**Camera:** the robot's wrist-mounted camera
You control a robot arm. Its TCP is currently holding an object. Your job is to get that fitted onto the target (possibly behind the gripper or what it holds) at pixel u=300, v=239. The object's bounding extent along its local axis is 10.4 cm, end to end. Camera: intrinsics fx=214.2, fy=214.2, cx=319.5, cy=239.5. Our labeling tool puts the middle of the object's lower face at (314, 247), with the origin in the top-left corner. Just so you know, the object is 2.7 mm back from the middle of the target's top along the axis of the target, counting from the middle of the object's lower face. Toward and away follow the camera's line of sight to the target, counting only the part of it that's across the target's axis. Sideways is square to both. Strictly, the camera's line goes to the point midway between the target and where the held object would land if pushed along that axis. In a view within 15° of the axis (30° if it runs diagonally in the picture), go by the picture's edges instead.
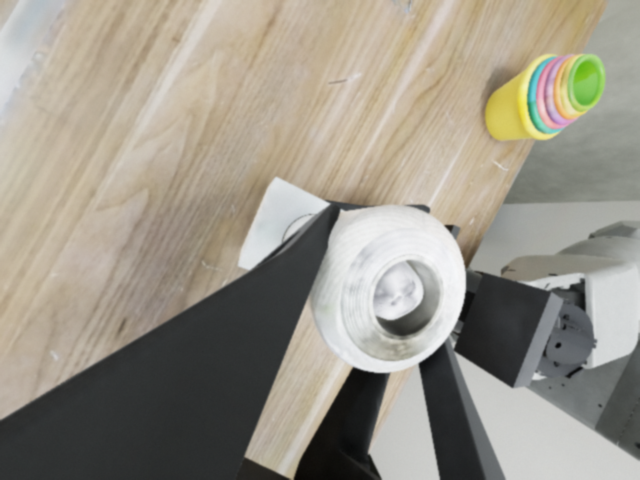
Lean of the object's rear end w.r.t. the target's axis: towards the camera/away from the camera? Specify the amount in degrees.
towards, 4°
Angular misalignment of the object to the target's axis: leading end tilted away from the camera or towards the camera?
away
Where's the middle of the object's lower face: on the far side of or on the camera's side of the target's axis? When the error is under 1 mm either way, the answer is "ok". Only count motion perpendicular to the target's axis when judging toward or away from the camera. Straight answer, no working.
far side
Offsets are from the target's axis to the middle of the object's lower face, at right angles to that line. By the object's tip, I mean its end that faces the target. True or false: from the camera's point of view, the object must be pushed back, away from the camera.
False
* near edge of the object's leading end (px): (285, 230)
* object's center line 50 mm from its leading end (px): (337, 259)
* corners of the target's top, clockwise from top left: (275, 175), (355, 216), (321, 294), (236, 266)
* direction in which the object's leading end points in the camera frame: [-0.26, -0.10, 0.96]
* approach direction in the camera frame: [-0.31, -0.13, 0.94]
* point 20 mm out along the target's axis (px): (307, 243)
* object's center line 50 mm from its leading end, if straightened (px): (342, 263)
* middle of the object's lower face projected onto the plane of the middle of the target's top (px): (313, 246)
